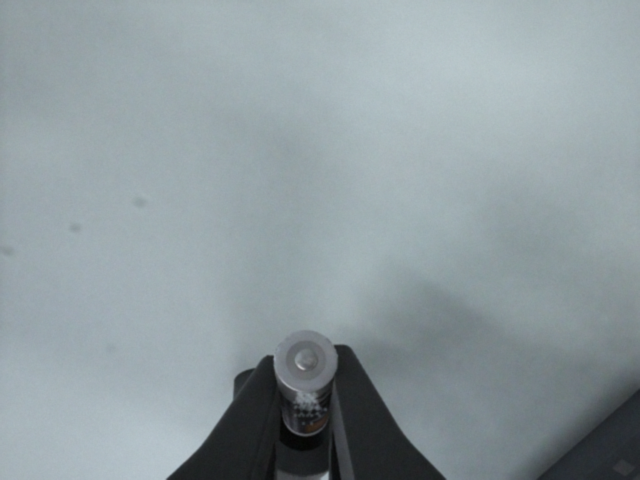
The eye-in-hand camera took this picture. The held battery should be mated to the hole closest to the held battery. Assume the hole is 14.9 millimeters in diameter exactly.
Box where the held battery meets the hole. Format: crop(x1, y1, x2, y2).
crop(230, 300, 410, 480)
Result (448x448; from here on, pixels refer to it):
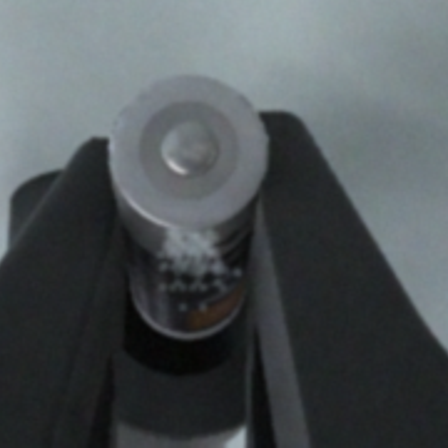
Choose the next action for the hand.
Tilt the held battery's tail end 11° to the right and 5° toward the top of the picture, pivoting on its leading end. Then slide it straight in.
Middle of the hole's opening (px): (179, 290)
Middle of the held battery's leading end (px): (188, 281)
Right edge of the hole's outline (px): (259, 295)
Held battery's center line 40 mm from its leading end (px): (188, 162)
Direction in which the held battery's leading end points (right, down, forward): [-0.02, 0.45, 0.89]
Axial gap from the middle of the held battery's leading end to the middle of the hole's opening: 2.7 mm
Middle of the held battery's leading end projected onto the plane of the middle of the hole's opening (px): (182, 289)
